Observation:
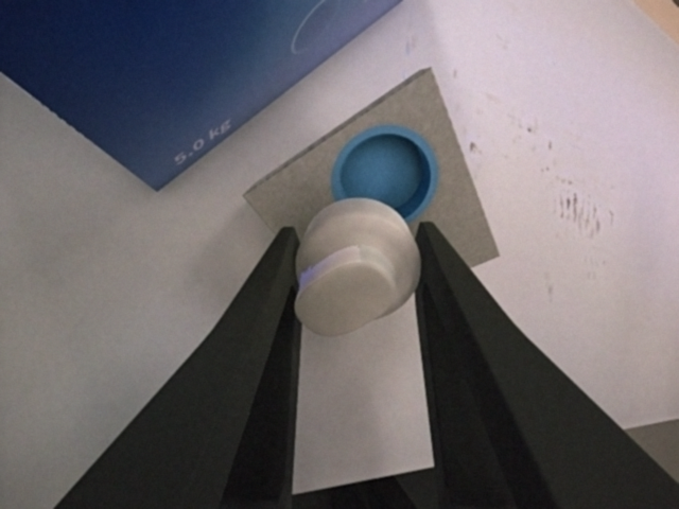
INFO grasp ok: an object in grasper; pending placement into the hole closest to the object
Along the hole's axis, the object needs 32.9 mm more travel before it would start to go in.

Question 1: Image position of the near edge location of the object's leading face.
[346, 198]

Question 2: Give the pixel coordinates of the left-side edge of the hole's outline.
[339, 192]

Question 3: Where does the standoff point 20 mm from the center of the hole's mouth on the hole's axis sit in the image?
[390, 201]

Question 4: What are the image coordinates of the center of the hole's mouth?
[383, 183]

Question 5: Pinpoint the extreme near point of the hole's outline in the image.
[377, 134]

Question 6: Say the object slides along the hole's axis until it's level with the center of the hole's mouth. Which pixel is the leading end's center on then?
[355, 210]

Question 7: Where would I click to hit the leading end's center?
[357, 251]

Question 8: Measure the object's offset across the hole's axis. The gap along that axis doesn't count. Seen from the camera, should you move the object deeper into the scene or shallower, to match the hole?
Shallower

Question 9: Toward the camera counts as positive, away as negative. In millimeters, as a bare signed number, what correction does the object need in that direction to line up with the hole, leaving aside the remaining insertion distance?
8.8

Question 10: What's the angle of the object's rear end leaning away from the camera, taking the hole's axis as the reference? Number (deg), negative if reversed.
-5

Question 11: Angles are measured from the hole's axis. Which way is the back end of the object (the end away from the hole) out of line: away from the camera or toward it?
Toward it

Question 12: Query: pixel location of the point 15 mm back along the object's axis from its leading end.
[357, 276]
